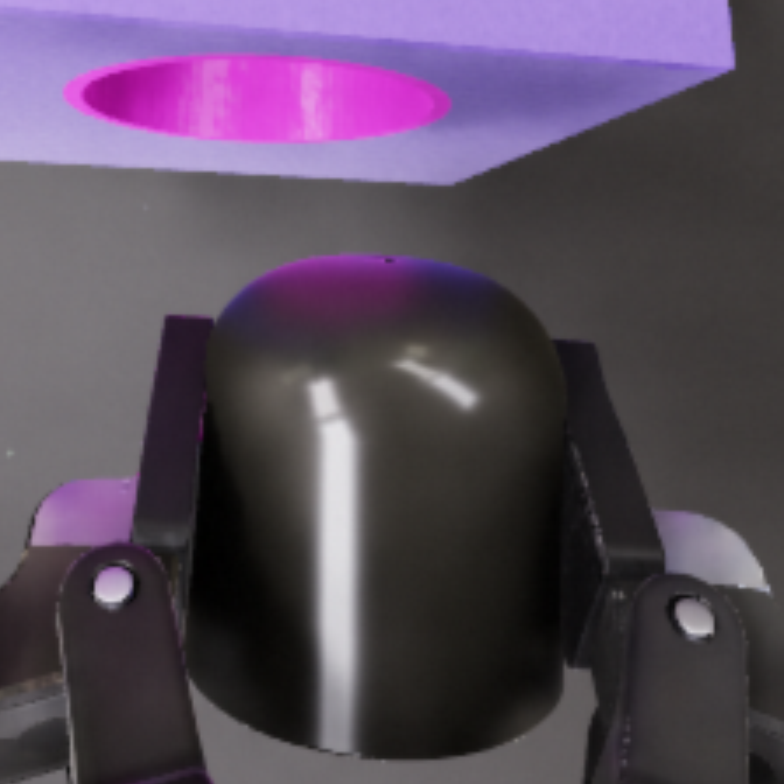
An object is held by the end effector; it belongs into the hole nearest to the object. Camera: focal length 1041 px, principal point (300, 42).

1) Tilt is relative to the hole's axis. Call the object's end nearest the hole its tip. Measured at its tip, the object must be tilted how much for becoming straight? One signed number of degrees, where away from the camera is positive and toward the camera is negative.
+10.9°
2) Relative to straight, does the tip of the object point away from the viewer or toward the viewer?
toward
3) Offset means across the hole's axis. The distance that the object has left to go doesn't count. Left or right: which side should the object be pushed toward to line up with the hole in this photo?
left
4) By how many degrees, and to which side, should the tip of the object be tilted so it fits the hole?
1.6° to the left
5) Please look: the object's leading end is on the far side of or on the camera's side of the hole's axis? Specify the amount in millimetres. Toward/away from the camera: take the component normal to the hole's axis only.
Can't tell exactly from this view: probably between 7 mm to the camera's side and 3 mm to the far side. A closer look or another angle would help.
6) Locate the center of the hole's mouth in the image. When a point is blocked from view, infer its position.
(258, 106)
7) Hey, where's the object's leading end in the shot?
(384, 259)
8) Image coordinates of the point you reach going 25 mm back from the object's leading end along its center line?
(377, 439)
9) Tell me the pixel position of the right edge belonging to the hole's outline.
(432, 109)
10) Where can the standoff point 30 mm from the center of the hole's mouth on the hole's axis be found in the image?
(251, 311)
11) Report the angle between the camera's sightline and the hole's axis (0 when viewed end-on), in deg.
77.2
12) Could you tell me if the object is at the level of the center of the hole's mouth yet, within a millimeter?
no
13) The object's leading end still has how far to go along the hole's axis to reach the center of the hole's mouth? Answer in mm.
22 mm
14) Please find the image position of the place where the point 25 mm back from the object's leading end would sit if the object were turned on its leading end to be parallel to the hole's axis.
(385, 446)
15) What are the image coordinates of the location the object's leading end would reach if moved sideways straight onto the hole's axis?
(253, 257)
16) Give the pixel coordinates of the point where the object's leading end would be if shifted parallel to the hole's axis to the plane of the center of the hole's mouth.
(384, 105)
